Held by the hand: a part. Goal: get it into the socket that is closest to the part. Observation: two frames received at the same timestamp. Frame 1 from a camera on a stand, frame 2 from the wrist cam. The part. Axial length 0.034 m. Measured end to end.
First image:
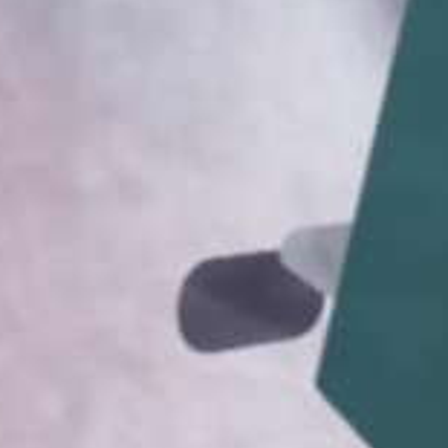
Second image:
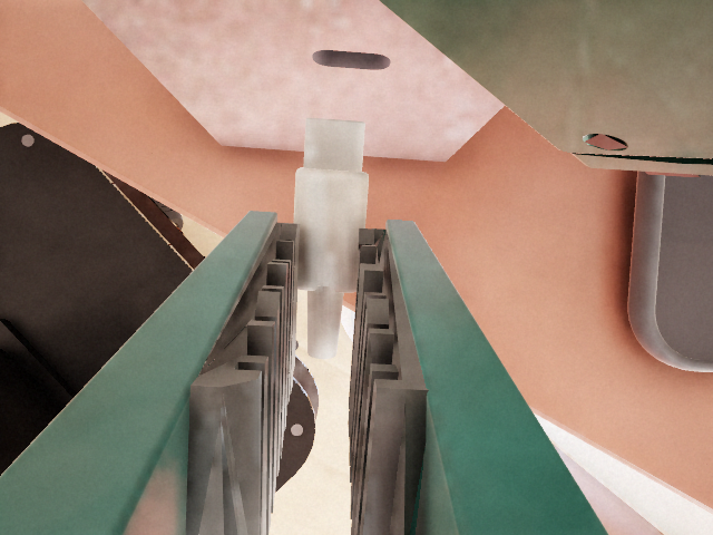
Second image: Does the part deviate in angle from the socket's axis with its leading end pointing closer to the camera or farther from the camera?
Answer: Closer
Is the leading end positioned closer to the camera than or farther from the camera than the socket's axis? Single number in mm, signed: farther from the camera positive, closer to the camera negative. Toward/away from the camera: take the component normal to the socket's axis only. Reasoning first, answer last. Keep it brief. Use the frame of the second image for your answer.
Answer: The second image: leading end at (335, 119), socket at (351, 60)
The first image: leading end at (338, 240), socket at (254, 299)
Let g be the gap along the axis, d the offset away from the second image's camera, and s the offset to the right in the second image
s ≈ -1.7 mm
In the second image it looks 7.8 mm out along the axis: 0.93 g + 0.36 d = 7.8
In the first image it looks -4.9 mm across the axis (down is positive): 0.9 d - 0.44 s = -4.9
Solving: g = 10.8 mm, d = -6.3 mm
So: -6.3
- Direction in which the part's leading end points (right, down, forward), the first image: [-0.43, -0.38, 0.82]
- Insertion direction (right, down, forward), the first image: [-0.44, -0.17, 0.88]
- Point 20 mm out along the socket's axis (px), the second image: (342, 193)
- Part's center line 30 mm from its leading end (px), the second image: (323, 326)
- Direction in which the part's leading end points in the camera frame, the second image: [0.07, -0.98, -0.21]
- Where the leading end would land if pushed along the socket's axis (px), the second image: (340, 41)
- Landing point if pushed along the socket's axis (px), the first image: (234, 208)
